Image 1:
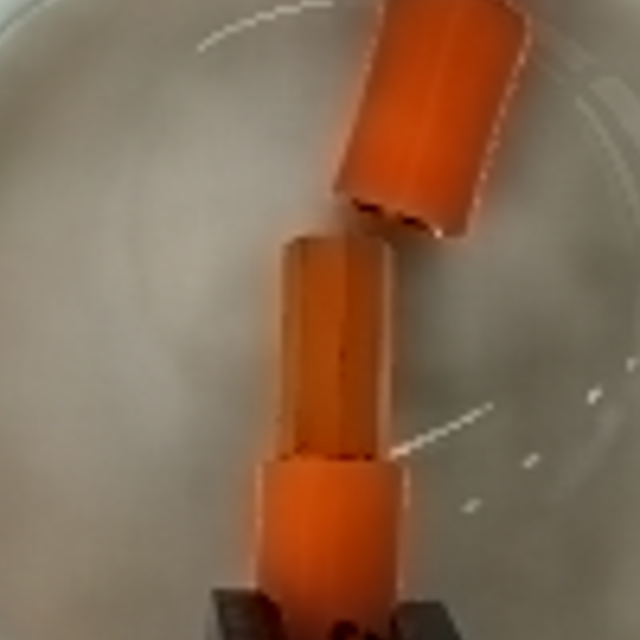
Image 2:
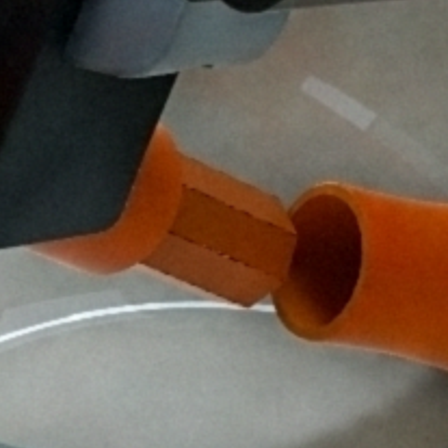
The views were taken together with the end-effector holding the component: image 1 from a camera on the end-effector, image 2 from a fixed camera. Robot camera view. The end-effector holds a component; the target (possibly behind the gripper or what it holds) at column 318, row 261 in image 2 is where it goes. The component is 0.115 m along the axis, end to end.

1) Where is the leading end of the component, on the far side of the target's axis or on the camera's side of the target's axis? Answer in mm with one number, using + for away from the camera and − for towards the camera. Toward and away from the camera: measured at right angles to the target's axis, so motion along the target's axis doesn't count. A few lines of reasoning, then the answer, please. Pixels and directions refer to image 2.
Image 2: leading end at [244, 249], target at [318, 261]
Image 1: leading end at [339, 246], target at [397, 217]
Let g be the gap along the axis, d the offset away from image 2's camera, and s the offset downward in image 2
s ≈ 0.2 mm
In image 2 it looks 8.2 mm out along the axis: 0.79 g + 0.62 d = 8.2
In image 1 it looks -5.8 mm across the axis (right is positive): -0.96 d + 0.28 s = -5.8
Solving: g = 5.6 mm, d = 6.1 mm
Answer: 6.1

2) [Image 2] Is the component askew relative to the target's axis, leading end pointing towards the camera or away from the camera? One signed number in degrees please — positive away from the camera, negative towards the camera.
19

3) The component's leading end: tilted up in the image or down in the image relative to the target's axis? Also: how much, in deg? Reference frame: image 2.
down, 7 deg
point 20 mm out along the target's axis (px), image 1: [349, 373]
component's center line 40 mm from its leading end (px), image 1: [327, 573]
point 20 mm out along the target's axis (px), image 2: [173, 234]
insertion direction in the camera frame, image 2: [0.78, 0.14, 0.61]
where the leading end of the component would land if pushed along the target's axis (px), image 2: [284, 256]
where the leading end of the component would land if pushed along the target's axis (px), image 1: [352, 203]
